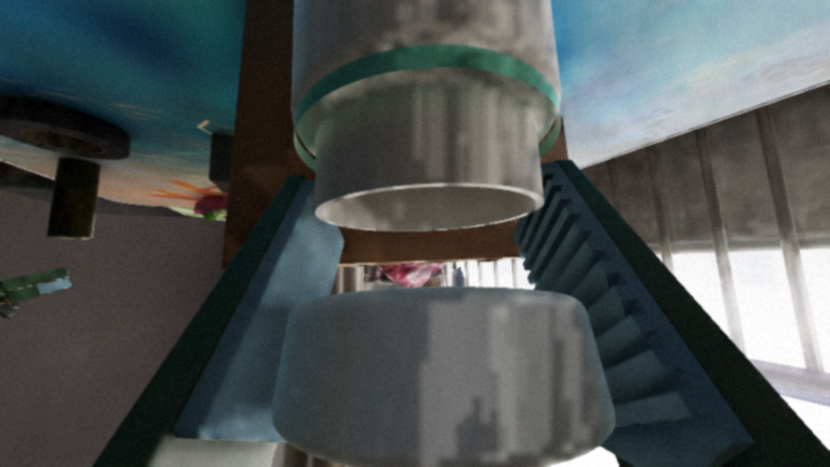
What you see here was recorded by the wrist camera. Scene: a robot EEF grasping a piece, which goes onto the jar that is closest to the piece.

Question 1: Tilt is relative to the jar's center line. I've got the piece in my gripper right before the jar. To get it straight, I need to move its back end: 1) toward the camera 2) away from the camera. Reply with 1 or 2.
2

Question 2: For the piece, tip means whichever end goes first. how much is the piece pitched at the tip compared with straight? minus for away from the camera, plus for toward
-16°
